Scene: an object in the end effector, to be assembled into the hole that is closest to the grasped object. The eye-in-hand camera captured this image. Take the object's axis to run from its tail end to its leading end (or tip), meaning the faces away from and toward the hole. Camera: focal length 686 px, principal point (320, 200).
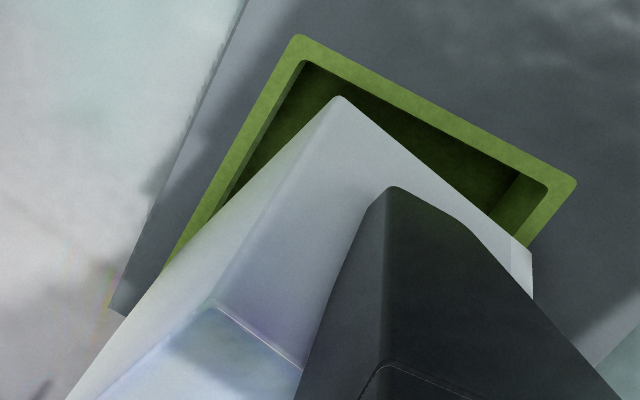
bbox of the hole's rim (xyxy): [176, 43, 550, 393]
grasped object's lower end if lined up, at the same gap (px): (340, 252)
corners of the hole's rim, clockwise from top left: (294, 43), (550, 189), (388, 393), (176, 278)
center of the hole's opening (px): (345, 237)
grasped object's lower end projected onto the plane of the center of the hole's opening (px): (346, 237)
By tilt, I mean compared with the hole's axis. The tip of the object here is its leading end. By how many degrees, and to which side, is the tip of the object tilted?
2° to the right
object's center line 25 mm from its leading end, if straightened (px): (304, 368)
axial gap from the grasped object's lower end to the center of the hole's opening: 4.6 mm
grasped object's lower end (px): (341, 253)
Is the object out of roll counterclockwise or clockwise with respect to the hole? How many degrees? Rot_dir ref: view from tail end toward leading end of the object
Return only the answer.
clockwise, 12 degrees
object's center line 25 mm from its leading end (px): (291, 378)
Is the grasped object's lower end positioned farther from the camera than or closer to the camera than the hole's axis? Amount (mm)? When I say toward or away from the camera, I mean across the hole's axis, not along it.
0.0 mm
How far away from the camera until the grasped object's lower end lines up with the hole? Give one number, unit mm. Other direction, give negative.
0.0
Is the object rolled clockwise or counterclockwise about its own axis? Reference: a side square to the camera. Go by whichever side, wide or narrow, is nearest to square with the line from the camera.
clockwise
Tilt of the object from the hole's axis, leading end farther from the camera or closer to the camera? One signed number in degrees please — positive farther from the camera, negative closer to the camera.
-5
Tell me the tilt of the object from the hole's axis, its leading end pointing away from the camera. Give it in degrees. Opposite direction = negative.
-5
